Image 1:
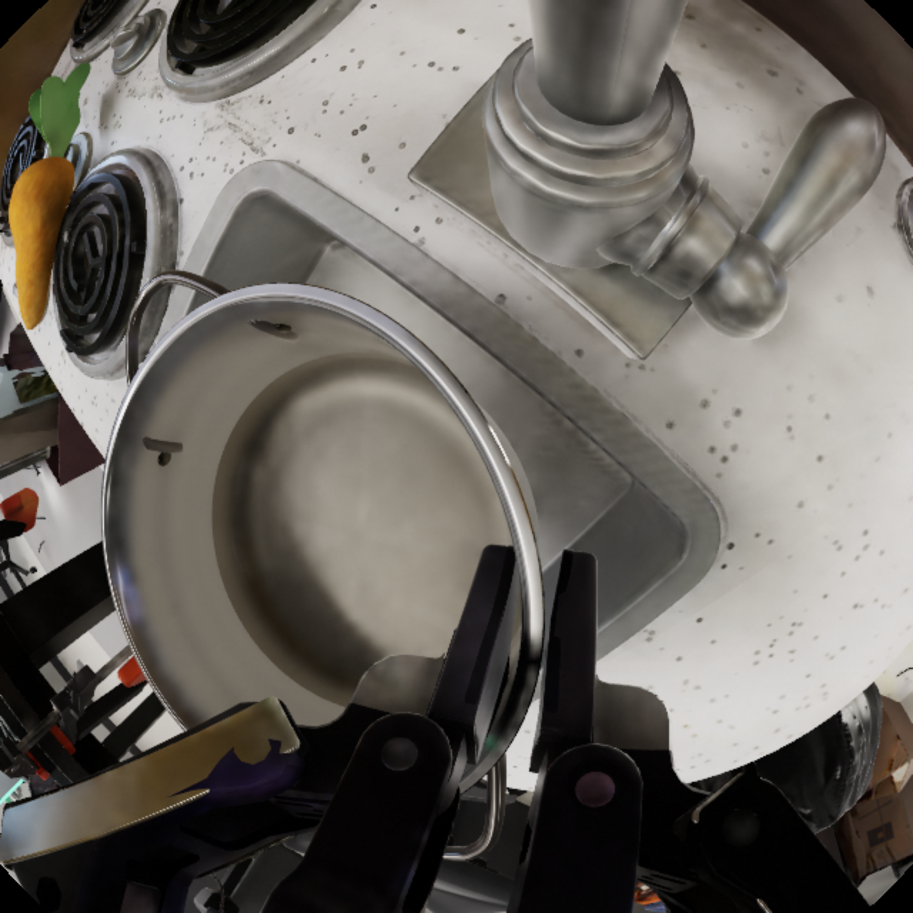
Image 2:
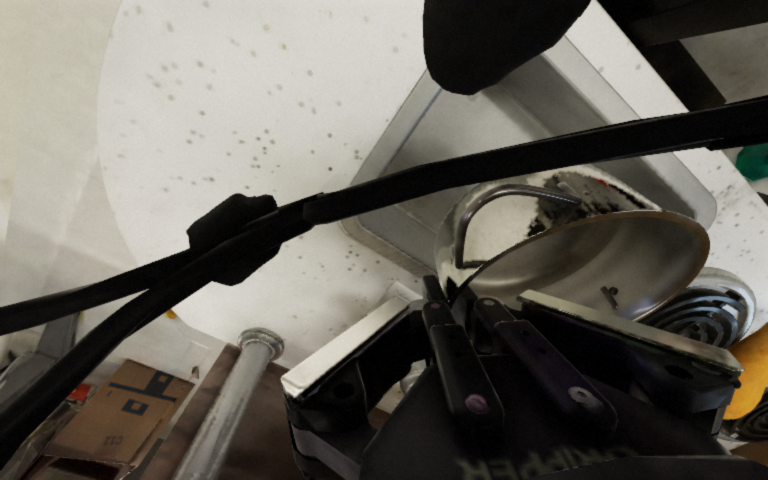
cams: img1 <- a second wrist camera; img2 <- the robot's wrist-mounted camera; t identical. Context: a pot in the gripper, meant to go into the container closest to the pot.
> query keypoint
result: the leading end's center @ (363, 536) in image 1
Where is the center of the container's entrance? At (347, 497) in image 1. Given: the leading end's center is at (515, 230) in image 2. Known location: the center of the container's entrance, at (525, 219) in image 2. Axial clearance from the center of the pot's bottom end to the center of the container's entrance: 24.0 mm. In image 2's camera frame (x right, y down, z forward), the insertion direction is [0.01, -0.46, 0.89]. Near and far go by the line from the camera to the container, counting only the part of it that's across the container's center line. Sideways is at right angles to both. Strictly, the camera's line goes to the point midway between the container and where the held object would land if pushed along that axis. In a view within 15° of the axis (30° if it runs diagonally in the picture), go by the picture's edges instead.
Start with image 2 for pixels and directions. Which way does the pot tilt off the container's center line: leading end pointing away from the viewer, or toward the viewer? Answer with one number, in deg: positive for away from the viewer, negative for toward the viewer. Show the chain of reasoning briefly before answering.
If it were straight, the pot would be seen about 35° from end-on
It's seen about 50° from end-on
Its rear end leans 50 - 35 = 15° away from the viewer, so its leading end points toward the viewer
=> -15

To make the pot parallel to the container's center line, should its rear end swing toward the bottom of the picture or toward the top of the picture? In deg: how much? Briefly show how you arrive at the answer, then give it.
Leading end at (515, 230)
50 mm back along its center line: (551, 287)
If it were straight, that would be at (553, 269)
The difference has a component of 16.2 px toward the bottom of the picture
At about 1.91 px/mm, that's 16.2 / 1.91 = 8.5 mm
Its rear end leans asin(8.5 / 50) = 10° that way, so its leading end points toward the top of the picture
=> 10° up

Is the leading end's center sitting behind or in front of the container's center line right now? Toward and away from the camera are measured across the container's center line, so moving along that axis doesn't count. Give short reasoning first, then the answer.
Image 2: leading end at (515, 230), container at (525, 219)
Image 1: leading end at (363, 536), container at (347, 497)
Let g be the gap along the axis, d the offset away from image 2's camera, and s the offset downward in image 2
s ≈ 10.3 mm
In image 2 it looks 1.0 mm out along the axis: 0.57 g + 0.82 d - 0.03 s = 1.0
In image 1 it looks 13.6 mm across the axis (down is positive): -0.99 d - 0.12 s = 13.6
Solving: g = 23.9 mm, d = -15.0 mm
=> In front
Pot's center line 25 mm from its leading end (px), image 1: (322, 552)
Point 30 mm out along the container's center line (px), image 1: (308, 530)
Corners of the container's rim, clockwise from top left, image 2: (496, 7), (702, 220), (541, 339), (348, 217)
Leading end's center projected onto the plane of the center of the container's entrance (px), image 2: (502, 216)
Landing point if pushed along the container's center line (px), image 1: (389, 508)

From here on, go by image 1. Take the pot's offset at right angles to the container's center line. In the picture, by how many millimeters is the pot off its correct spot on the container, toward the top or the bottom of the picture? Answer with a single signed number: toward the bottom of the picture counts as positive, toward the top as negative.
+14.4 mm
